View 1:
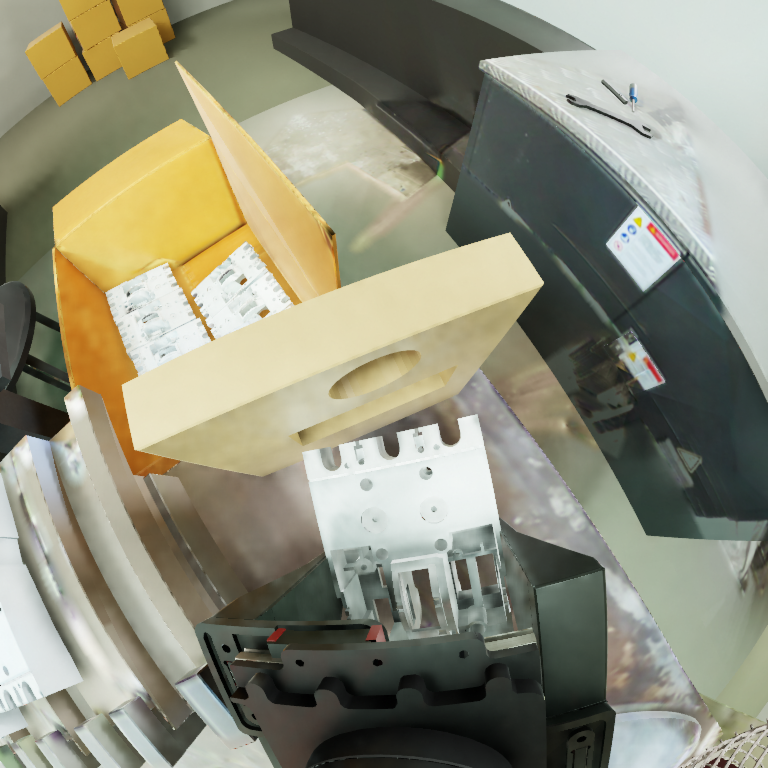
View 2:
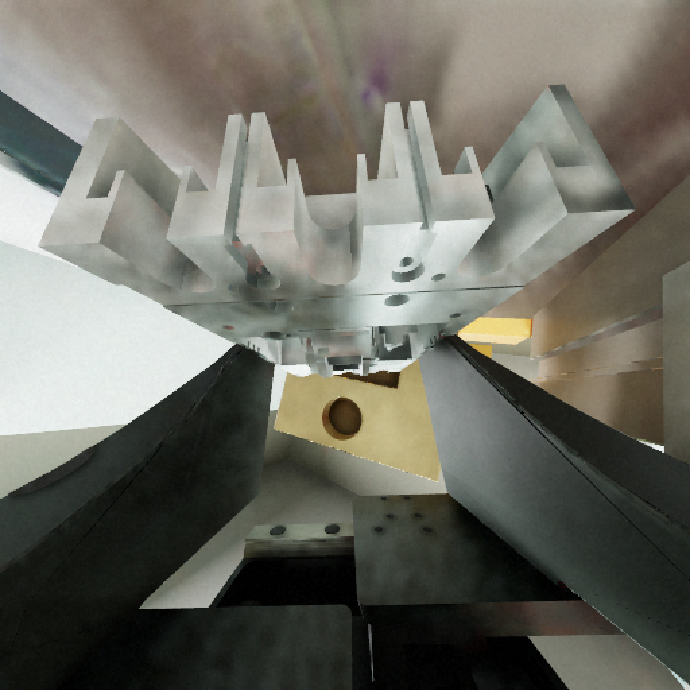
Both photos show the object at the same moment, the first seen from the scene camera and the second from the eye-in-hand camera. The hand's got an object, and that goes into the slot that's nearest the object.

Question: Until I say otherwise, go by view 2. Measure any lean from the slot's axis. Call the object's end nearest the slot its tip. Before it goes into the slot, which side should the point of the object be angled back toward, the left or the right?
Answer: It should be angled back toward the right.

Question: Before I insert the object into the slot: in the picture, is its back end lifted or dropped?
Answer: Lifted

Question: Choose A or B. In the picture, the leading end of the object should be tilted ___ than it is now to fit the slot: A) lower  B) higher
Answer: B

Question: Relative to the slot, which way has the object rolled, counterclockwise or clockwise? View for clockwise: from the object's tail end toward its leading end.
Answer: counterclockwise
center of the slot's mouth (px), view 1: (375, 408)
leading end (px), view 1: (392, 433)
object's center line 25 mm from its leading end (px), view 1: (404, 488)
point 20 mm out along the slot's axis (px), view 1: (393, 449)
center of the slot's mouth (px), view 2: (353, 359)
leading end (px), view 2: (346, 353)
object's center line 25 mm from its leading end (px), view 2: (345, 344)
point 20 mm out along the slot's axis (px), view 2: (347, 356)
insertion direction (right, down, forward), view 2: [0.25, 0.18, 0.95]
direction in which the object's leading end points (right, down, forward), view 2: [0.03, 0.28, 0.96]
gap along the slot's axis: 13 mm
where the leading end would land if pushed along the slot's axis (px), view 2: (350, 356)
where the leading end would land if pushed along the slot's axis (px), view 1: (380, 407)

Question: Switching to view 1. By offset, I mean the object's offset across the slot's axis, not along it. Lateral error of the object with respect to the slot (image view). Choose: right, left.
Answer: Right
